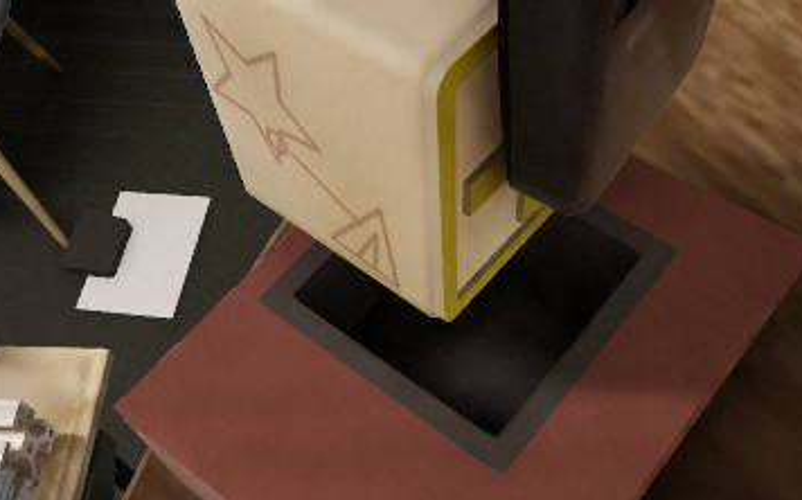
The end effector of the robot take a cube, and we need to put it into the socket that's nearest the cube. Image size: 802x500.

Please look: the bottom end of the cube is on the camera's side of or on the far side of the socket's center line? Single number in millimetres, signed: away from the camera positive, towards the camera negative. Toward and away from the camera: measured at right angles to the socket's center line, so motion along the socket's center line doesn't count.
+6.8
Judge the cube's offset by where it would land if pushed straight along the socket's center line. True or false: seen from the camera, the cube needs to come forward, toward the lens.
True
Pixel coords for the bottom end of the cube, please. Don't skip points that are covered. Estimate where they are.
[421, 175]
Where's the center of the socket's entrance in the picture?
[465, 275]
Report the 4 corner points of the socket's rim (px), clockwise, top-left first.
[441, 142], [647, 250], [496, 438], [287, 300]
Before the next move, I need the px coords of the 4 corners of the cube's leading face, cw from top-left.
[237, 197], [402, 50], [608, 152], [444, 330]
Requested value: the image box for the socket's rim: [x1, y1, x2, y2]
[287, 142, 647, 438]
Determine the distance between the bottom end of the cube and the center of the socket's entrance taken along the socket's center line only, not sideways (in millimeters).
10.0
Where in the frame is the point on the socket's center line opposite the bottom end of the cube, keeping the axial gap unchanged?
[467, 219]
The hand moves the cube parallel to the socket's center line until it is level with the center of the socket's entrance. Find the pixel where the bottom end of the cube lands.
[424, 233]
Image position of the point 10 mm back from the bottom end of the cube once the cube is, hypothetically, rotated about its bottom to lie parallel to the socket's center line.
[417, 102]
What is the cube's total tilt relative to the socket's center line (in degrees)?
1
